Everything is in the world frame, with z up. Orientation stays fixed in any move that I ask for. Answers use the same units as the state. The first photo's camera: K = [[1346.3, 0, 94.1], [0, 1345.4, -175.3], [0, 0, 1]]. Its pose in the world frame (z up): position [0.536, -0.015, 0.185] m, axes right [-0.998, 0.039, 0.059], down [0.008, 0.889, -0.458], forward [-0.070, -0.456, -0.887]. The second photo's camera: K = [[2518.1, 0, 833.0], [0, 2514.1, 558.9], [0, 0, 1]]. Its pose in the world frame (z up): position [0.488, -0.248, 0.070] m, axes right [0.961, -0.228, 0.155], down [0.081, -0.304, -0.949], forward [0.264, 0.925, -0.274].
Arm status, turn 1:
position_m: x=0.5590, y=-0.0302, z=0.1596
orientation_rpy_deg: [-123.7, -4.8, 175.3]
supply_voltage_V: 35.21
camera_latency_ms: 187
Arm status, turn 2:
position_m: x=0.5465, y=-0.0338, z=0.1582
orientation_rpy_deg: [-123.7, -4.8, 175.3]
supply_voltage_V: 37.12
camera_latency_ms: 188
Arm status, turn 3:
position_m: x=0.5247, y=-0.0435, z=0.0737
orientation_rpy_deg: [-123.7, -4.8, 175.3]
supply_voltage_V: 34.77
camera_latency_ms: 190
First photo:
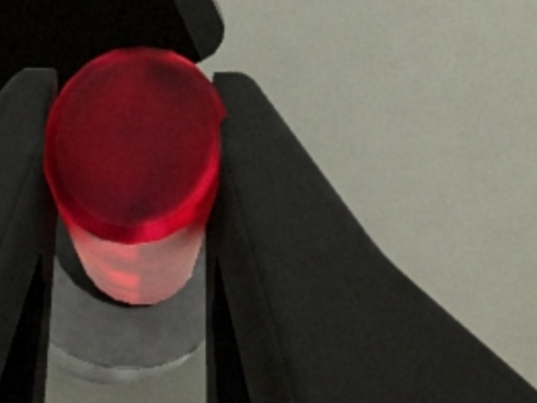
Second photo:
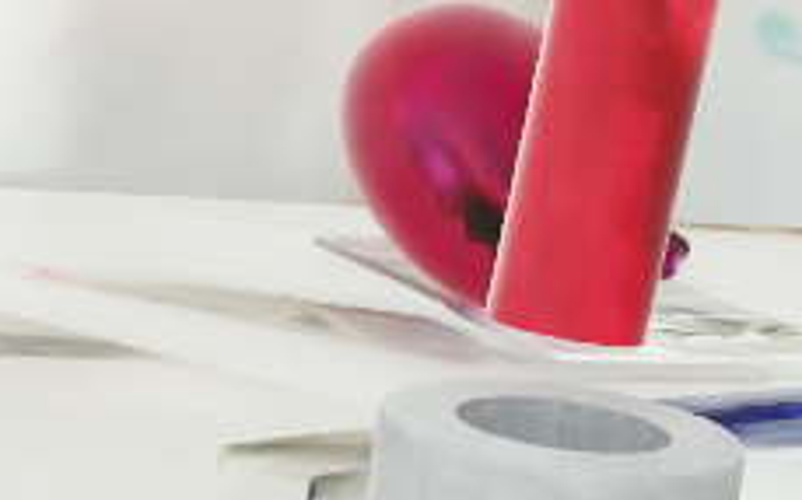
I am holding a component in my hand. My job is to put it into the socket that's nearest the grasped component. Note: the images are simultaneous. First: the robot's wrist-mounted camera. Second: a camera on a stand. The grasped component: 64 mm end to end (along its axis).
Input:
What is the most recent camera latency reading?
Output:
190 ms

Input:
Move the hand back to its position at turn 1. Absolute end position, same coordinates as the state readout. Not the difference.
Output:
x=0.5590, y=-0.0302, z=0.1596

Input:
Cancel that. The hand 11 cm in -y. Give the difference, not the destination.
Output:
x=0.0000, y=-0.1100, z=0.0000
